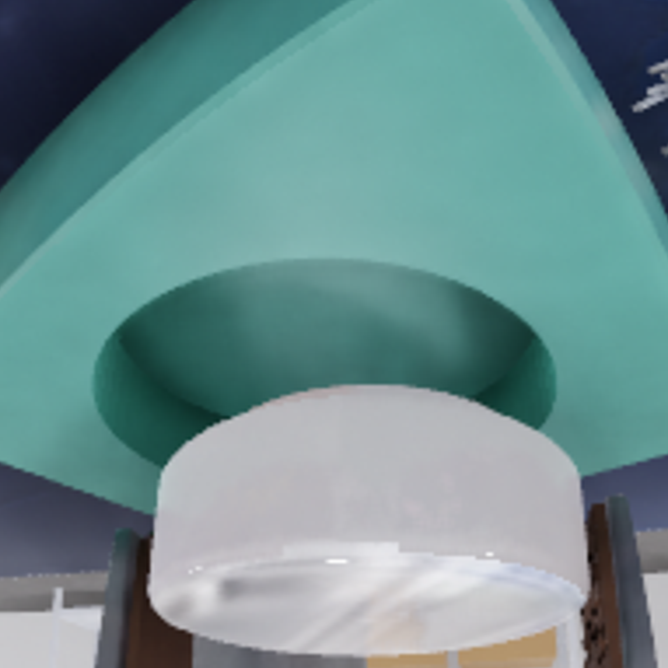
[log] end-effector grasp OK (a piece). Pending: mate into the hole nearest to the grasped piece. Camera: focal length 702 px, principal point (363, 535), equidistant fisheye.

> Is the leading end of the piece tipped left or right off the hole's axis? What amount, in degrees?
right, 1°
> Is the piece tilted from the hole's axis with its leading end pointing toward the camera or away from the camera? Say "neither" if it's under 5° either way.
neither
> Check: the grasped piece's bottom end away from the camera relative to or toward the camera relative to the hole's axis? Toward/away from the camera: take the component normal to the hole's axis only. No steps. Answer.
away
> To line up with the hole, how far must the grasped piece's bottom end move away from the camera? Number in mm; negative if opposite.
-17
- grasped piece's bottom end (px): (370, 469)
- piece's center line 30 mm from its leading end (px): (370, 621)
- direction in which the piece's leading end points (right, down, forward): [0.00, -0.94, 0.34]
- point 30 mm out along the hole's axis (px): (324, 580)
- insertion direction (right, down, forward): [-0.02, -0.94, 0.33]
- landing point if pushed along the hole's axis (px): (369, 454)
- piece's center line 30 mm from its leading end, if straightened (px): (373, 621)
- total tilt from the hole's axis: 1°
